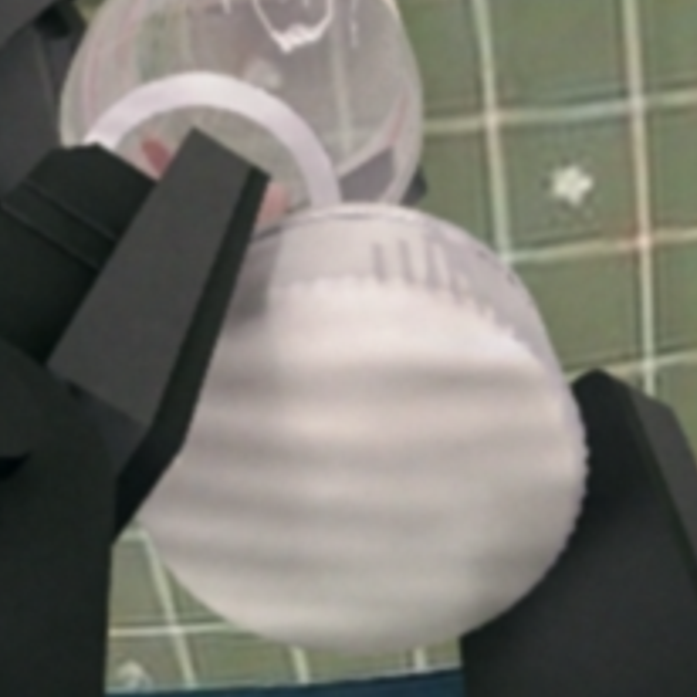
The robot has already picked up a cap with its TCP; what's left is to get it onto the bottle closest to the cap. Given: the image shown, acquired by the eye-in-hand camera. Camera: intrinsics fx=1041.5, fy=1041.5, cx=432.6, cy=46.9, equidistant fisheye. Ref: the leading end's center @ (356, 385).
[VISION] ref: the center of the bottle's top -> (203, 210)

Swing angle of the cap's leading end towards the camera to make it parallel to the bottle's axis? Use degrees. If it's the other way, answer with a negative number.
0
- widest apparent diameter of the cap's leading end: 388 px
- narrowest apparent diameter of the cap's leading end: 338 px
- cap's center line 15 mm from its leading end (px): (359, 487)
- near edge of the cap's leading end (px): (397, 205)
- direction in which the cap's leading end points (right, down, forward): [-0.08, -0.16, 0.98]
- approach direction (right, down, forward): [-0.08, -0.16, 0.98]
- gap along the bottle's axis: 44 mm
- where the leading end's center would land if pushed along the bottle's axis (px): (351, 215)
